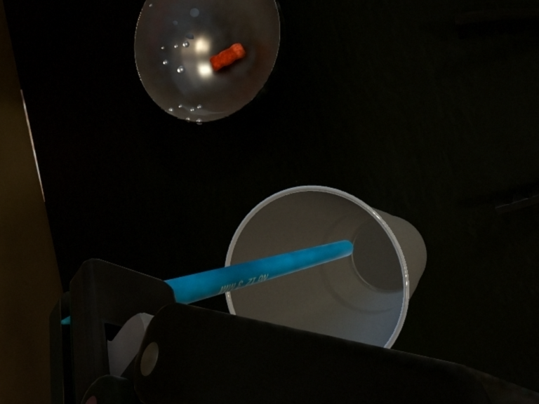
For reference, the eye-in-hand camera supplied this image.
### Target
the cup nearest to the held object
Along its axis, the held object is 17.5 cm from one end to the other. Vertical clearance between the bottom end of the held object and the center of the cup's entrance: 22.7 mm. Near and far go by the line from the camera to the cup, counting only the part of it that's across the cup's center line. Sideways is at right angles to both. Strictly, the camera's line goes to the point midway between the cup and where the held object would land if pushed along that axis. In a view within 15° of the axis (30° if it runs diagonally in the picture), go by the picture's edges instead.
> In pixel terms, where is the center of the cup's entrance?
[310, 284]
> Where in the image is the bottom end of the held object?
[346, 247]
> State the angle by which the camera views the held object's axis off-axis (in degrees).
19 deg
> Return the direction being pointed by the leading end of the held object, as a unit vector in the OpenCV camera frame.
[0.43, -0.02, 0.90]
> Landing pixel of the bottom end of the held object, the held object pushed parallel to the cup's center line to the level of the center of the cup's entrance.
[359, 244]
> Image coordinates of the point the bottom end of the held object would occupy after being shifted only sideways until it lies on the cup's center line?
[294, 290]
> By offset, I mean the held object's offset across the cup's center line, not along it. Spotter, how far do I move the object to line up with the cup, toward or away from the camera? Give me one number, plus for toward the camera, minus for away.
-30.8 mm
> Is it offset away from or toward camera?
Toward
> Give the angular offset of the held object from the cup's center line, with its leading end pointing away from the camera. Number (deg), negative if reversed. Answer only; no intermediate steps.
-3
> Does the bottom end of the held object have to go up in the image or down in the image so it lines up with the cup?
down
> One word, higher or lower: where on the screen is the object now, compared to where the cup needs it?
higher
